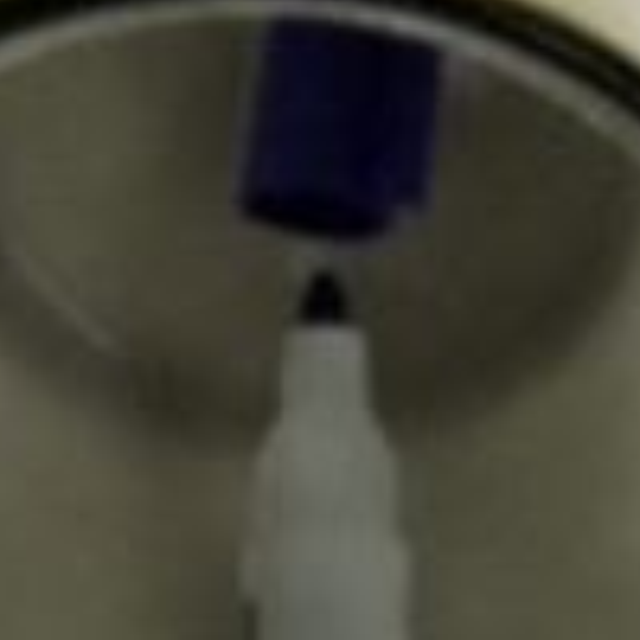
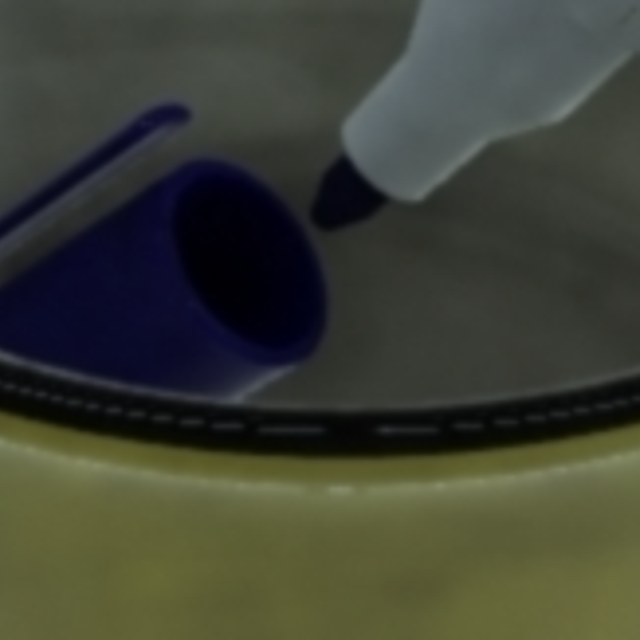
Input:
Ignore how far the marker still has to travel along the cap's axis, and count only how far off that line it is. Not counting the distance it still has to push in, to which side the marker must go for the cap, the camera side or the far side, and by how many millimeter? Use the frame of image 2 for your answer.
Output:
To the camera side, 2.6 mm.

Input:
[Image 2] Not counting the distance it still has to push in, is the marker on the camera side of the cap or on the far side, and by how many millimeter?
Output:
On the far side, 2.6 mm.

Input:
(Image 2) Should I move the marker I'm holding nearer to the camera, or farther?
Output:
I should move it nearer.

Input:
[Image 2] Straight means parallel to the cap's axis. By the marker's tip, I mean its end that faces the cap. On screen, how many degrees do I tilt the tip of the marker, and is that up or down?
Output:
10°, up
